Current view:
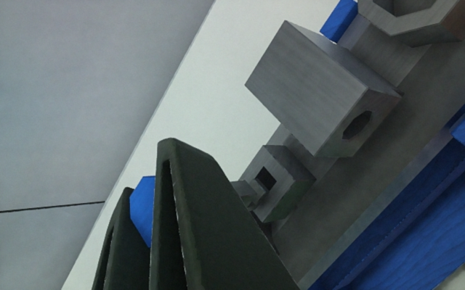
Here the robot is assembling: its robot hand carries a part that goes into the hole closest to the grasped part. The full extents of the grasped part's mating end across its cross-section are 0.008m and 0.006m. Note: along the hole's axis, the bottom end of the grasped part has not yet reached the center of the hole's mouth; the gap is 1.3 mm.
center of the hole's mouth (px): (262, 183)
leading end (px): (256, 193)
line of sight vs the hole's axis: 38 deg
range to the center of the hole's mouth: 12.5 cm
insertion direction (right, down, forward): [0.68, 0.02, 0.74]
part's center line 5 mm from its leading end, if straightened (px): (245, 195)
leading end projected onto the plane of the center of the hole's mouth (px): (259, 193)
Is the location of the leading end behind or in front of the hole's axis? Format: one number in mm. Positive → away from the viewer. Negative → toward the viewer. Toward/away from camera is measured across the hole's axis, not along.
+2
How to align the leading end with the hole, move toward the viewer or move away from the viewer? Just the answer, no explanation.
toward
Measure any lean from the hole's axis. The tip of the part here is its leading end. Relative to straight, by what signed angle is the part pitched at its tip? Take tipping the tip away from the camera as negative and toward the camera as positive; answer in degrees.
-7°
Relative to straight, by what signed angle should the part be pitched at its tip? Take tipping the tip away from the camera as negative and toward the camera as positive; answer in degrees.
+7°
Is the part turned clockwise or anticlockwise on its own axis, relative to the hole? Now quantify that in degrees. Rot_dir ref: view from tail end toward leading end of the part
0 deg
